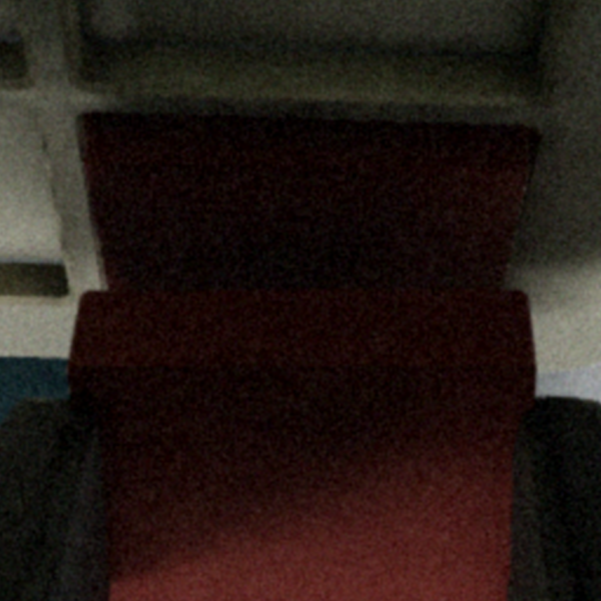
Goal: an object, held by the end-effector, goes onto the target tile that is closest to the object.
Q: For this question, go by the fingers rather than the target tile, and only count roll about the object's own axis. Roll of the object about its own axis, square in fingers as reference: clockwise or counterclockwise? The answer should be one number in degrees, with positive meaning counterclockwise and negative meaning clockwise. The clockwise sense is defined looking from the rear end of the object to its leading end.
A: 2
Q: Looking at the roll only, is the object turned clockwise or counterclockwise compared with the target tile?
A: Counterclockwise
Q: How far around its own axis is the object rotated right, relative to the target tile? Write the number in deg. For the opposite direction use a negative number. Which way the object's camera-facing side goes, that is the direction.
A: -2
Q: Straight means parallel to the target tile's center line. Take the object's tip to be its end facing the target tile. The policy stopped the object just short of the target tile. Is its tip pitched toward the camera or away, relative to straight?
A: Its tip is pitched away from the camera.
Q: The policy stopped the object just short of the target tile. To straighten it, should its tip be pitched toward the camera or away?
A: Its tip should be pitched toward the camera.
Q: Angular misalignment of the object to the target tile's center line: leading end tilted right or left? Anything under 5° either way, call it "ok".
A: ok
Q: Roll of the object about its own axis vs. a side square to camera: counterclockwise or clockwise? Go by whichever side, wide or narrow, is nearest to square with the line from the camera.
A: Counterclockwise
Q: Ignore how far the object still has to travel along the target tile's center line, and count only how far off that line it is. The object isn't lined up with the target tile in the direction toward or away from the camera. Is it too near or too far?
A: Too far
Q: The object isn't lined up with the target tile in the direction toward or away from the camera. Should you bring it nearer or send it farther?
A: Nearer
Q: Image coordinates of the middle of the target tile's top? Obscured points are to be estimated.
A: (305, 264)
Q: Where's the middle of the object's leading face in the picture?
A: (307, 438)
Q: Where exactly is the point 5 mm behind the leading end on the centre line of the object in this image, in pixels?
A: (305, 514)
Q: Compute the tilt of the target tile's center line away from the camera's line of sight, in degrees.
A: 66
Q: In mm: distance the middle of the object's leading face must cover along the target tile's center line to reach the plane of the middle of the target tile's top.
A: 9.1 mm
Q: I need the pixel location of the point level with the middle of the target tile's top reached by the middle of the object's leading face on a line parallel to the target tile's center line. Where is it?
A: (310, 289)
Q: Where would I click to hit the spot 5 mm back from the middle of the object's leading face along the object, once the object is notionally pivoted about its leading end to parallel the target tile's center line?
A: (306, 528)
